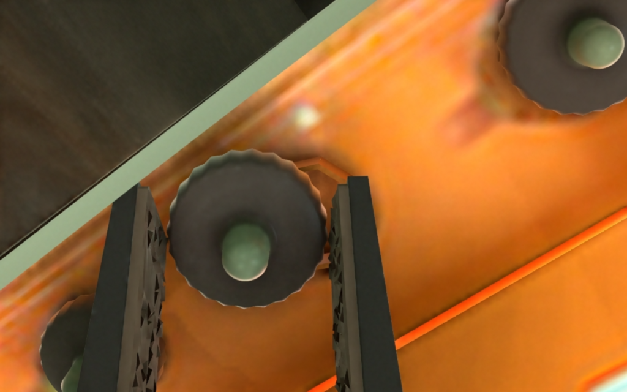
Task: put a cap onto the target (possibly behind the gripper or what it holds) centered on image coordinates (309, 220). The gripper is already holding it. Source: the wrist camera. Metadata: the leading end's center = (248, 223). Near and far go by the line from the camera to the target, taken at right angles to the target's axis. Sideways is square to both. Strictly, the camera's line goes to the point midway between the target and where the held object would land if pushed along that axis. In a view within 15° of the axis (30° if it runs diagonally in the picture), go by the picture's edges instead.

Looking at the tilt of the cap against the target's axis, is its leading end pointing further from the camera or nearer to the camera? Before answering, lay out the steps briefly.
If it were straight, the cap would be seen about 24° from end-on
It's seen about 19° from end-on
Its tail end leans 24 - 19 = 5° nearer to the camera, so its leading end points further from the camera
=> further
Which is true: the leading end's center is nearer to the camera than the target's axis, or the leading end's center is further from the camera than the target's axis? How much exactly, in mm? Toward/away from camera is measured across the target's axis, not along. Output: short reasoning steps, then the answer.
Leading end at (248, 223), target at (309, 220)
Gap along the axis ≈ 19.0 mm
Pushed straight on, it lands at (263, 196)
Its miss has a component of 4.4 px nearer to the camera
Scale that way ≈ 3.61 px/mm
Offset = 4.4 / 3.61 = 1.2 mm
=> 1.2 mm nearer
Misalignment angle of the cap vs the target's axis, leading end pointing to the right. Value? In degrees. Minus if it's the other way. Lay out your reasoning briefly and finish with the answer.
Leading end at (248, 223)
20 mm back along its center line: (245, 256)
If it were straight, that would be at (230, 259)
The difference has a component of 13.2 px to the right
At about 4.94 px/mm, that's 13.2 / 4.94 = 2.7 mm
Its tail end leans asin(2.7 / 20) = 8° that way, so its leading end points to the left
=> -8
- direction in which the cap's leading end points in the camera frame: [-0.06, -0.29, 0.95]
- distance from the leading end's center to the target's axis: 13.4 mm
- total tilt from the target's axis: 9 degrees
